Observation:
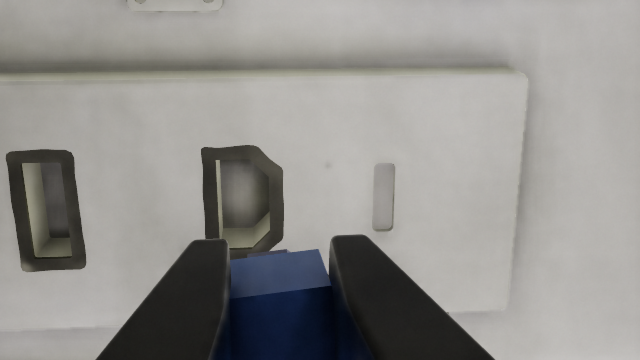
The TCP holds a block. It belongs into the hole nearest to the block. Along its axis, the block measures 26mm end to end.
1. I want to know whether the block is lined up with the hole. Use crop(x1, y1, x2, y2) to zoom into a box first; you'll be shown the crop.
crop(70, 10, 420, 360)
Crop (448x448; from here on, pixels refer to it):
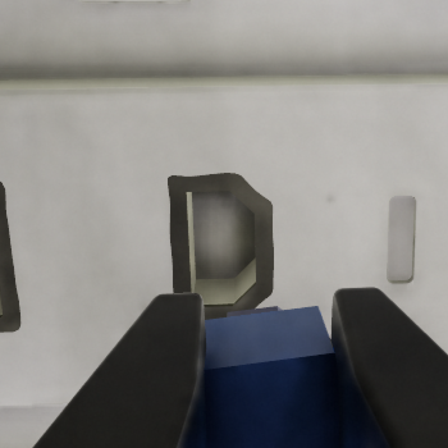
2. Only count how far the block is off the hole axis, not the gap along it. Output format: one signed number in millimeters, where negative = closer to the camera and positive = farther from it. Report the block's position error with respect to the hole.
4.0
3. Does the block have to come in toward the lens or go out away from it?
in
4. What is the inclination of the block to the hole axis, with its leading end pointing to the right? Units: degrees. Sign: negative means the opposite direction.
-0.5
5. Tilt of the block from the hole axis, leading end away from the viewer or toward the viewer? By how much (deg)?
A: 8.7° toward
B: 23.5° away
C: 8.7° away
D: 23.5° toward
C
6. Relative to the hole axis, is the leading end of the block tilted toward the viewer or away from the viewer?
Away
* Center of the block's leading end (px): (269, 376)
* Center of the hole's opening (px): (221, 250)
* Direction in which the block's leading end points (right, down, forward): [-0.09, -0.16, 0.98]
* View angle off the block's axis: 19.6°
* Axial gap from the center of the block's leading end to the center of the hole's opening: 32.1 mm
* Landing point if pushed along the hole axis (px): (264, 275)
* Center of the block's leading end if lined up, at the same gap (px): (214, 344)
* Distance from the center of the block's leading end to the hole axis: 7.6 mm
